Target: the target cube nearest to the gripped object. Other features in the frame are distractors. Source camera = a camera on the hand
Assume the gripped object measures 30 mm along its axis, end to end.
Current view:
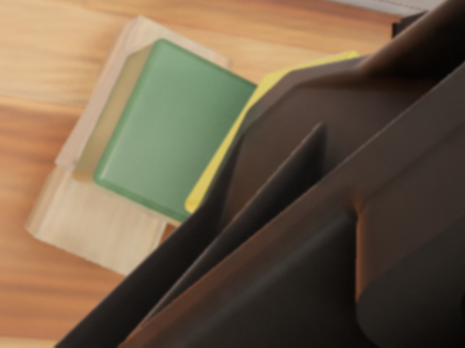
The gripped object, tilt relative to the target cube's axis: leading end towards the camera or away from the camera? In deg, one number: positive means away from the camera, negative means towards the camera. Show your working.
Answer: Leading end at (285, 182)
10 mm back along its center line: (312, 182)
If it were straight, that would be at (307, 184)
The difference has a component of 5.3 px away from the camera
At about 5.43 px/mm, that's 5.3 / 5.43 = 1.0 mm
Its rear end leans asin(1.0 / 10) = 6° that way, so its leading end points towards the camera
Answer: -6

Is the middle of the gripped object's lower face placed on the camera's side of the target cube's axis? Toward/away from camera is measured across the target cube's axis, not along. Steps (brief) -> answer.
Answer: Leading end at (285, 182), target cube at (194, 137)
Gap along the axis ≈ 10.5 mm
Pushed straight on, it lands at (264, 180)
Its miss has a component of 71.7 px away from the camera
Scale that way ≈ 5.0 px/mm
Offset = 71.7 / 5.0 = 14.3 mm
Answer: No

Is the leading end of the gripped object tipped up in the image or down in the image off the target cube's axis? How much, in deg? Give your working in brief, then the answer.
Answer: Leading end at (285, 182)
10 mm back along its center line: (312, 182)
If it were straight, that would be at (307, 184)
The difference has a component of 2.7 px up in the image
At about 6.14 px/mm, that's 2.7 / 6.14 = 0.4 mm
Its rear end leans asin(0.4 / 10) = 2° that way, so its leading end points down in the image
Answer: Down, 2°

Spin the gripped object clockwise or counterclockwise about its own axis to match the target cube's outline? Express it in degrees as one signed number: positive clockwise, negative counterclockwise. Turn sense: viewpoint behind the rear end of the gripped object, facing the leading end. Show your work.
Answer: Across its leading end, its midline runs from (243, 255) to (322, 116)
Matched to the target cube, that would run from (257, 263) to (310, 108)
So it's rolled about 12° clockwise
Answer: -12
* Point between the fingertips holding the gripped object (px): (340, 141)
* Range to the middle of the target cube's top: 15.9 cm
